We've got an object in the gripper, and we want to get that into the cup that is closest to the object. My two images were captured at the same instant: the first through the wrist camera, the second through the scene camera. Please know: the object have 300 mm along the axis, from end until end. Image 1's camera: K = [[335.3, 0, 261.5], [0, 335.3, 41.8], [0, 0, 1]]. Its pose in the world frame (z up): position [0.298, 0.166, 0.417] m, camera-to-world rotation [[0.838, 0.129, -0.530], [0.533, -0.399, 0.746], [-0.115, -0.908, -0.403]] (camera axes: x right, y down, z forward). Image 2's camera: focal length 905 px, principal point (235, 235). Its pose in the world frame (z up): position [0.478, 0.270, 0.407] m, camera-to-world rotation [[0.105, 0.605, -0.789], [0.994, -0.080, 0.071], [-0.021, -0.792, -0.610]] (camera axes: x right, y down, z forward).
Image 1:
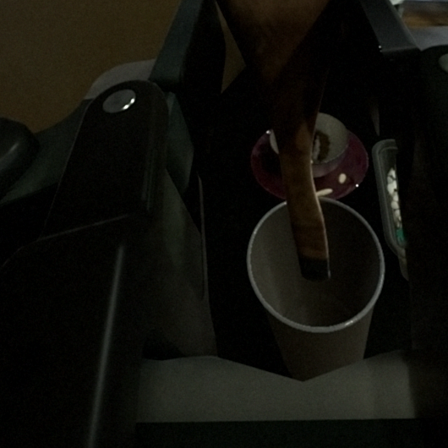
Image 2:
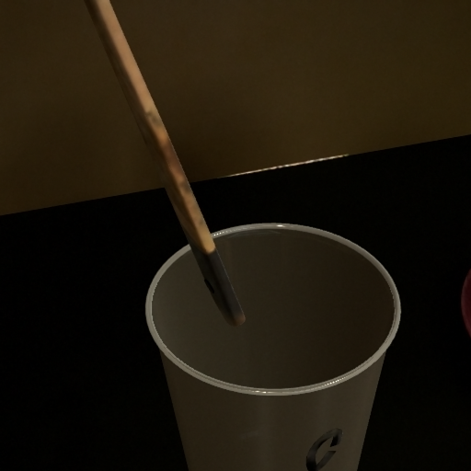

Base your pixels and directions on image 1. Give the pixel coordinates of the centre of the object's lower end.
(317, 277)

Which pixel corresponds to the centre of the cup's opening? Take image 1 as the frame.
(313, 251)

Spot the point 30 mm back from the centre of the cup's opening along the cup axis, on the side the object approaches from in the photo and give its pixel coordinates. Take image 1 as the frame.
(310, 222)

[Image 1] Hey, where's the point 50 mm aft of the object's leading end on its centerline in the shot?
(314, 250)

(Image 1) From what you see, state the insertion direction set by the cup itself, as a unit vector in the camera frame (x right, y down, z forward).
[0.12, 0.91, 0.40]

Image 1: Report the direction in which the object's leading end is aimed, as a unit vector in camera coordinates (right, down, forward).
[0.14, 0.76, 0.63]

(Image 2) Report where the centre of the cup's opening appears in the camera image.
(272, 298)

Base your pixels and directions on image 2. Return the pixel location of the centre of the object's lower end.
(234, 318)

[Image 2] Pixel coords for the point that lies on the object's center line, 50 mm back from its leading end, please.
(196, 228)

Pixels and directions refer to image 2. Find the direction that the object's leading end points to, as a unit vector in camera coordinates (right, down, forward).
[0.25, 0.67, 0.70]

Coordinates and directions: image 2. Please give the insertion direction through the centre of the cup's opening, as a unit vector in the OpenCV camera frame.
[0.02, 0.79, 0.61]

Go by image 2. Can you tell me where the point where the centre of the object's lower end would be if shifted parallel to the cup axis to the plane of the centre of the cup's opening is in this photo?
(234, 320)

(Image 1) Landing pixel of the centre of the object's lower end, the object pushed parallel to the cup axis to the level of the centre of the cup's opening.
(317, 278)

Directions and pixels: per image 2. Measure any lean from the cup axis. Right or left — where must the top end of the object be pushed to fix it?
It must be pushed to the right.

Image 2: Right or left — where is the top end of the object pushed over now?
It is pushed over to the left.

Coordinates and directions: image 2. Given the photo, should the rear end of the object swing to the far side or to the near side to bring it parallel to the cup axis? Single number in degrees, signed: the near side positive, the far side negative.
-9

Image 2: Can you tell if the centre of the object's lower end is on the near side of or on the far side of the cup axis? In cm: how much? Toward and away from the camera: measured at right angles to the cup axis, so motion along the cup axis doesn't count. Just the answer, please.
near side, 1.2 cm

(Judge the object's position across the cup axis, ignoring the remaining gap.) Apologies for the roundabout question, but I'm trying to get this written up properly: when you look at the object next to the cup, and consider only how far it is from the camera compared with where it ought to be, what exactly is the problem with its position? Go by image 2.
It's too close to the camera

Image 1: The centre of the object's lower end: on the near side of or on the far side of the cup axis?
near side

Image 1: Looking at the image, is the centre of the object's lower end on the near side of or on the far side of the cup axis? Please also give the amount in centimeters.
near side, 1.9 cm
